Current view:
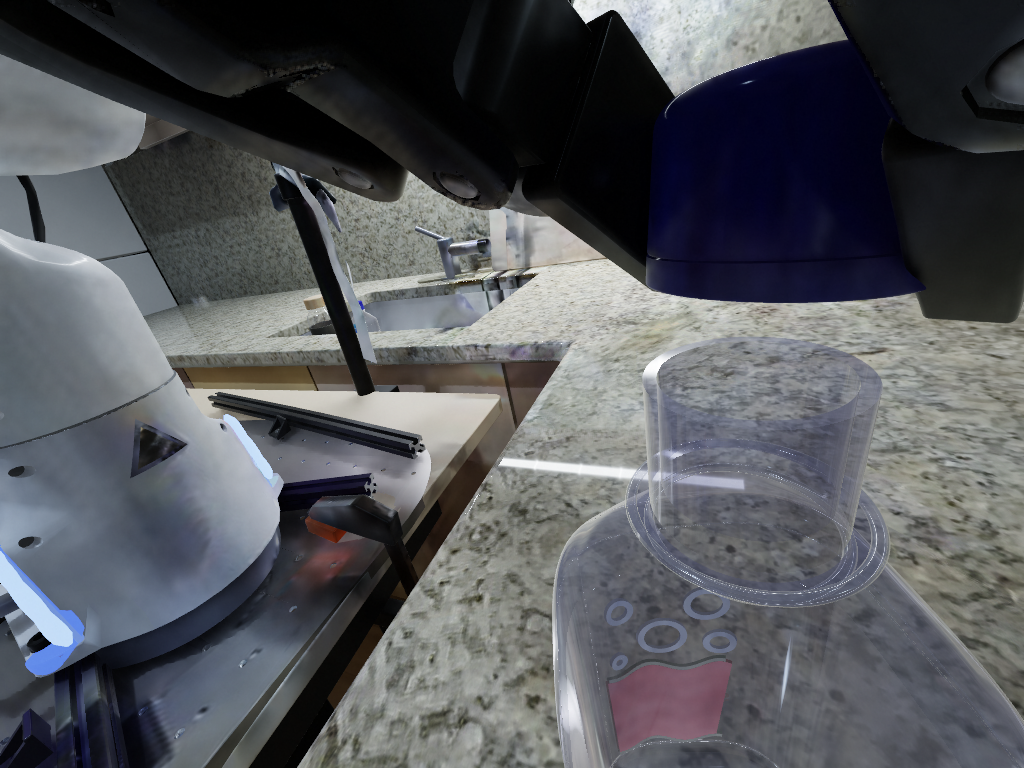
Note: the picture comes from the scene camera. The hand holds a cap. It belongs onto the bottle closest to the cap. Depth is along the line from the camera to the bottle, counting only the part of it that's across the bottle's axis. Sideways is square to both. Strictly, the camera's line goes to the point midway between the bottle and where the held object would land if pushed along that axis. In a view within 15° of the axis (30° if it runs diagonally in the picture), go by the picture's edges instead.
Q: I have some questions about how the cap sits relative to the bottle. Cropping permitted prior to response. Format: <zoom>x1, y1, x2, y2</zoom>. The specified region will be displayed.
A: <zoom>414, 110, 1024, 720</zoom>
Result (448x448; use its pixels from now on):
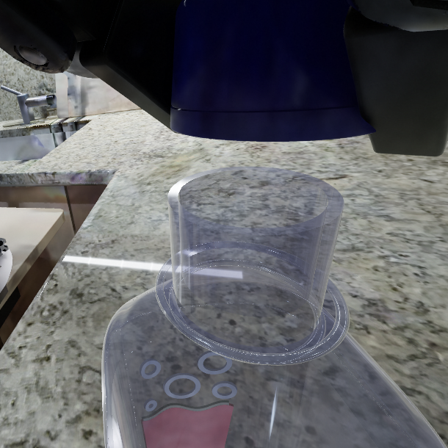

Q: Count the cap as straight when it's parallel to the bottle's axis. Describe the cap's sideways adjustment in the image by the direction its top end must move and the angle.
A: Left, 3°

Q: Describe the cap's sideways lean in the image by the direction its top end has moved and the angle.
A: Right, 3°

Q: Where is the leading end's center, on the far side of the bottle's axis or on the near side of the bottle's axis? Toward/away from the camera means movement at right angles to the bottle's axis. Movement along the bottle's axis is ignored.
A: far side

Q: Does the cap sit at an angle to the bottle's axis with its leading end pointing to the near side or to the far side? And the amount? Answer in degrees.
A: near side, 7°

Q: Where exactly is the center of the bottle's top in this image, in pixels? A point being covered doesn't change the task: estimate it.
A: [245, 194]

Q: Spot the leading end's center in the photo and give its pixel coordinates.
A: [261, 125]

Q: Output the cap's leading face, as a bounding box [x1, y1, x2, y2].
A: [170, 113, 384, 142]

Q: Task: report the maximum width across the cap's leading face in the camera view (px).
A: 214 px

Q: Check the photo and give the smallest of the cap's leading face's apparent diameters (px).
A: 29 px

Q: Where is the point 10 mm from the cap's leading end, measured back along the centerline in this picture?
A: [270, 63]

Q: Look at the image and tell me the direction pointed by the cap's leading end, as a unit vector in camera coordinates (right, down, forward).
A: [0.08, 0.93, 0.36]

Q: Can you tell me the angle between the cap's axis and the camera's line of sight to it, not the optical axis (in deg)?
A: 81°

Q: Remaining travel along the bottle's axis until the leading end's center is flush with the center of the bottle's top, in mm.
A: 9.0 mm

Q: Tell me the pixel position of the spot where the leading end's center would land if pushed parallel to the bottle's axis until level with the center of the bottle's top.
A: [258, 171]
